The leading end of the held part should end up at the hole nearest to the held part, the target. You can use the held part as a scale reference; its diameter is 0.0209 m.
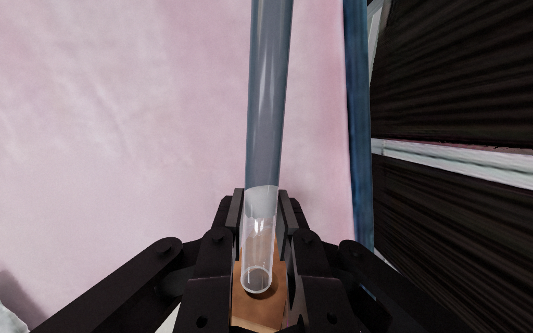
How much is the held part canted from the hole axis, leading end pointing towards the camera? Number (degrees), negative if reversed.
0
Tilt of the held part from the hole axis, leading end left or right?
Left
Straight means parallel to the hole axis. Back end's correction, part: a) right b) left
b
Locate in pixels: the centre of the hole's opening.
[261, 282]
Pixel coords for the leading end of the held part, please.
[256, 279]
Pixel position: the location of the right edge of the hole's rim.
[278, 281]
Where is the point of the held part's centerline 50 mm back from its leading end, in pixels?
[260, 211]
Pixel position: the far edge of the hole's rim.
[260, 268]
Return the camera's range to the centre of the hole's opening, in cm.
13.9 cm
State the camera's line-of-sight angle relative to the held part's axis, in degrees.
45°
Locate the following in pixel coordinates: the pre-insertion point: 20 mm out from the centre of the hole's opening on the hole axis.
[260, 256]
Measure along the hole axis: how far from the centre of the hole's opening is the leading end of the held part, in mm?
2 mm
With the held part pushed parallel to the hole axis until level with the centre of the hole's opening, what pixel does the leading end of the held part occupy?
[256, 282]
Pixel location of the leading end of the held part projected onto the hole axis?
[261, 279]
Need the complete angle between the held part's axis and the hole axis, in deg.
5°
